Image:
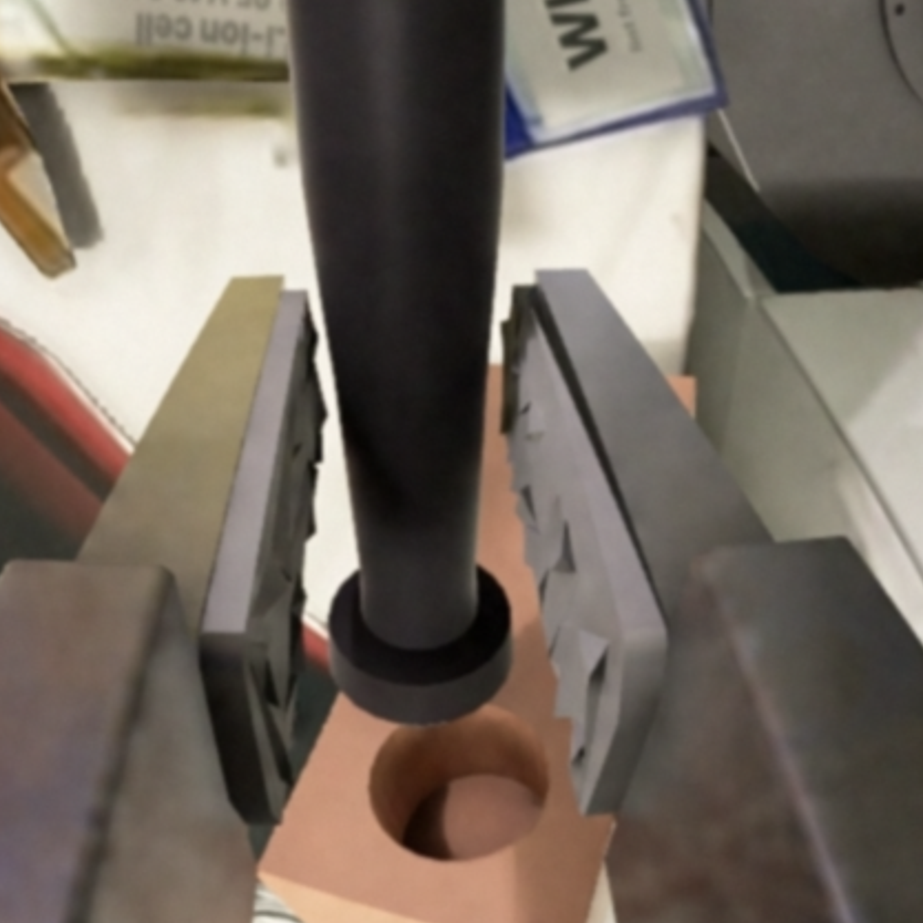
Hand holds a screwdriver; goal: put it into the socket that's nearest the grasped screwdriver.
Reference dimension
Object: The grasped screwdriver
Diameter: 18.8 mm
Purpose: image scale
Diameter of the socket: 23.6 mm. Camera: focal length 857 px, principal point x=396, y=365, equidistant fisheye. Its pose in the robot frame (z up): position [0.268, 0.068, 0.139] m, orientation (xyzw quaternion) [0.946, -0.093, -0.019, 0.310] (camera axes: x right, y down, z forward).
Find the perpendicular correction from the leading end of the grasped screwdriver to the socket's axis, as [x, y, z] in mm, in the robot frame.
[0.2, 0.0, 0.3]

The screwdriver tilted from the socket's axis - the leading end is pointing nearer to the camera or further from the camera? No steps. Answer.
nearer

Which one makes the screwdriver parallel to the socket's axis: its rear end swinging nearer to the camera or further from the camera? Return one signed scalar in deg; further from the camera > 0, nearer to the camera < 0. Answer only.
-2

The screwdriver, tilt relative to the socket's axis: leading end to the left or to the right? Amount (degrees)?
left, 9°

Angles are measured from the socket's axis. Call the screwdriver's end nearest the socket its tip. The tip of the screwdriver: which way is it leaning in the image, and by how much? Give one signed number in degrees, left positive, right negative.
9°
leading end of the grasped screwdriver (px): x=421, y=664
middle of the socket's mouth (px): x=458, y=778
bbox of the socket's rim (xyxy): [367, 701, 549, 861]
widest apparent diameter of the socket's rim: 184 px
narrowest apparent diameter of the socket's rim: 158 px
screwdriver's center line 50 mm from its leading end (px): x=402, y=206
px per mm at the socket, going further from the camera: 6.7
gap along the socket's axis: 27.8 mm
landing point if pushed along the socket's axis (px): x=456, y=776
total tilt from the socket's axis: 9°
